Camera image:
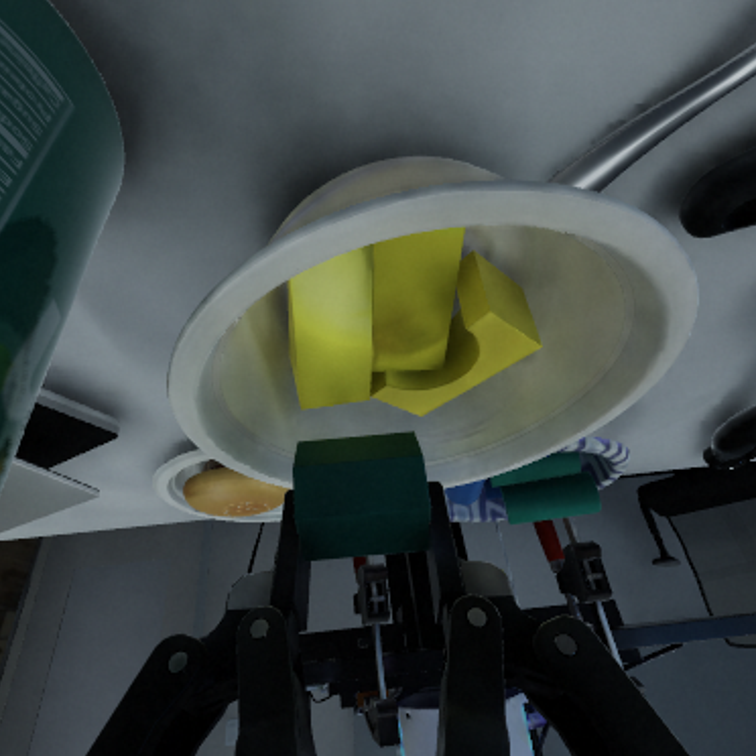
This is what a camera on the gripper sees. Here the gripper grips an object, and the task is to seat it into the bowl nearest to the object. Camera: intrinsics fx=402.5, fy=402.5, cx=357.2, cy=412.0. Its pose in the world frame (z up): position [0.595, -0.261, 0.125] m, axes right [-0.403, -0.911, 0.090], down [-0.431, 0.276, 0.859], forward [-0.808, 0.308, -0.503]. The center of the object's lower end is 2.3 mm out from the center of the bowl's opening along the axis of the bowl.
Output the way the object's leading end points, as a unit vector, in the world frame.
[0.16, -0.07, -0.98]
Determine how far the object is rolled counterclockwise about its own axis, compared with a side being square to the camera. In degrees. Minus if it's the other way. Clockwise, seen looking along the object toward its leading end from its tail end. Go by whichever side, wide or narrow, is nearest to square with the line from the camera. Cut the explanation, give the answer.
0
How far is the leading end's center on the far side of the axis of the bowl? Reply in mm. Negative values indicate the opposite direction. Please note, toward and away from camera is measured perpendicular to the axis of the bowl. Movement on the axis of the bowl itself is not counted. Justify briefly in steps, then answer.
Leading end at (356, 442), bowl at (421, 415)
Gap along the axis ≈ 2.3 mm
Pushed straight in, it lands at (356, 436)
Its miss has a component of 11.9 px farther from the camera
Scale that way ≈ 1.34 px/mm
Offset = 11.9 / 1.34 = 8.9 mm
=> +8.9
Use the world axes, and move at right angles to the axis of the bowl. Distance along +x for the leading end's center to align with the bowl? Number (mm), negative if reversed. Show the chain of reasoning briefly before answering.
Move right ≈ 23.5 mm, along [-0.28, -0.96, 0.00]
Move farther from the camera ≈ -8.9 mm, along [-0.96, 0.28, 0.00]
x: 23.5 × -0.28 + -8.9 × -0.96 = 2.0 mm
=> +2.0
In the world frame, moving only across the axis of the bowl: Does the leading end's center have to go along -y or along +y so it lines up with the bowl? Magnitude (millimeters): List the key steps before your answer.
Move right ≈ 23.5 mm, along [-0.28, -0.96, 0.00]
Move farther from the camera ≈ -8.9 mm, along [-0.96, 0.28, 0.00]
y: 23.5 × -0.96 + -8.9 × 0.28 = -25.1 mm
=> 25.1 mm -y
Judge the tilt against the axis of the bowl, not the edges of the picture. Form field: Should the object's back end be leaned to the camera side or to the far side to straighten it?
The back end should be leaned 10° to the camera side.
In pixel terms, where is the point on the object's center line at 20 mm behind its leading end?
(361, 499)
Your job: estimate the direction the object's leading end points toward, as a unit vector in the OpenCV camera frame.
[-0.08, -0.93, 0.35]
